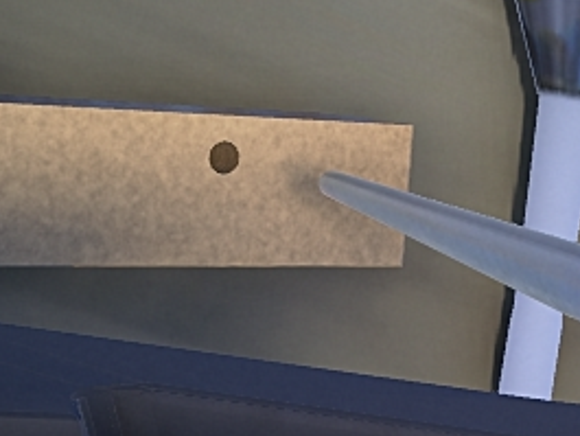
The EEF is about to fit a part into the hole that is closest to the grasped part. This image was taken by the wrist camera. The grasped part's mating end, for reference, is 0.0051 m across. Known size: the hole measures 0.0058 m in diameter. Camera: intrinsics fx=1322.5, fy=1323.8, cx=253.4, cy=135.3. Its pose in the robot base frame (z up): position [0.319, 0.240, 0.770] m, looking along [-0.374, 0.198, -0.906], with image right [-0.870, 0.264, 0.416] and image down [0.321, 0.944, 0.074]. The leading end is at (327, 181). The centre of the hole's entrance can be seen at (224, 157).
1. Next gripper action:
Swing the part's tail end 3° up in the image and 6° away from the camera, pivoting on its leading end. Move the part 3 mm towards the camera. Then push it straight in.
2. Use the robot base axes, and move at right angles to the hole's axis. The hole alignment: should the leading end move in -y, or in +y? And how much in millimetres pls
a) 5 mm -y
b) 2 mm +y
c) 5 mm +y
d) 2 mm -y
d
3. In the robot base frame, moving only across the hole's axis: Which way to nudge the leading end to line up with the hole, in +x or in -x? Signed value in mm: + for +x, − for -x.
3
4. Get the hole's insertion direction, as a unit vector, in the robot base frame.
[0.00, 0.00, -1.00]
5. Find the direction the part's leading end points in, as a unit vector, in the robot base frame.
[-0.12, 0.01, -0.99]
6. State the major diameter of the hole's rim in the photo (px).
34 px
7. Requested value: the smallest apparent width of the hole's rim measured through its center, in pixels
30 px
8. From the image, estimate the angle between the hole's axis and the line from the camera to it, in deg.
24°
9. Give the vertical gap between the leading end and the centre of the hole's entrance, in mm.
33 mm
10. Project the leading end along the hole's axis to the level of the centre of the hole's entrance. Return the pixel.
(239, 162)
